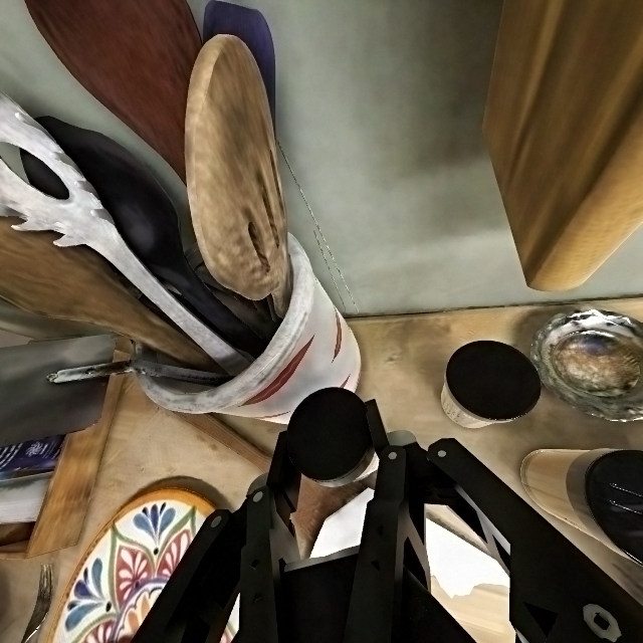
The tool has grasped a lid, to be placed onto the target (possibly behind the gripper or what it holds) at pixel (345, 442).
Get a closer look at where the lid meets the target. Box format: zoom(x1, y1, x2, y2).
zoom(270, 360, 410, 500)
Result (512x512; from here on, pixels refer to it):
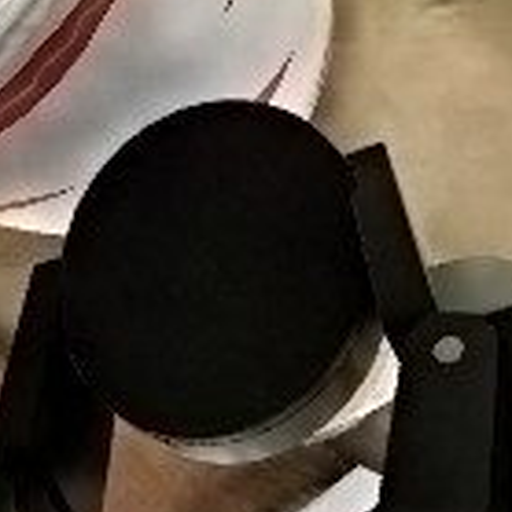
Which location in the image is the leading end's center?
[234, 278]
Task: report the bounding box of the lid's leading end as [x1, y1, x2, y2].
[91, 131, 391, 463]
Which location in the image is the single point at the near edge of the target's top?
[396, 309]
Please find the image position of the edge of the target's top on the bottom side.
[271, 441]
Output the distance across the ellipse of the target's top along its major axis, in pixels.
267 px
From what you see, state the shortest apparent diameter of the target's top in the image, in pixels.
232 px
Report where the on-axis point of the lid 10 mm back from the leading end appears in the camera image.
[212, 255]
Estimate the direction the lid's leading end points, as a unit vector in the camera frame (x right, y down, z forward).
[0.37, 0.66, 0.66]
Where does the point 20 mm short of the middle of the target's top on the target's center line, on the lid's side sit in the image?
[243, 299]
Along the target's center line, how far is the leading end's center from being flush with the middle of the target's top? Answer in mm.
Hard to tell at this size: about 32 to 53 mm. A closer look would settle it.
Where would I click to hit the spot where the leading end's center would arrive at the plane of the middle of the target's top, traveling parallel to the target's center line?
[289, 284]
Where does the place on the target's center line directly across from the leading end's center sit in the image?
[215, 298]
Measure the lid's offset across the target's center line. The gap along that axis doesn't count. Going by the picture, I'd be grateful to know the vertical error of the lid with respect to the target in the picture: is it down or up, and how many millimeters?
Up, 3 mm
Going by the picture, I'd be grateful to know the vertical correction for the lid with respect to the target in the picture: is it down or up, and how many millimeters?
Down, 3 mm
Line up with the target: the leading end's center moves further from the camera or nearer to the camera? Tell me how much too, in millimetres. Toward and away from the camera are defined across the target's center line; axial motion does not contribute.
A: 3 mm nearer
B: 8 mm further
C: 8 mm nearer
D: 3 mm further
D
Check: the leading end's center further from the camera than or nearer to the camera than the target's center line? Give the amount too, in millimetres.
nearer, 3 mm
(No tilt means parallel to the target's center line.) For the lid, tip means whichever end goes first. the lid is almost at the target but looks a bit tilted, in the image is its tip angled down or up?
its tip is angled down.
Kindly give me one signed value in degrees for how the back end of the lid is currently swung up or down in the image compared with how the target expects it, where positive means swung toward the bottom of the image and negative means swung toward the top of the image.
-17°
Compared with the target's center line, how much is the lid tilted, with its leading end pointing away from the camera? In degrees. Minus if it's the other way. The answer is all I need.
-4
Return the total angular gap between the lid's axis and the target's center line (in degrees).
18°
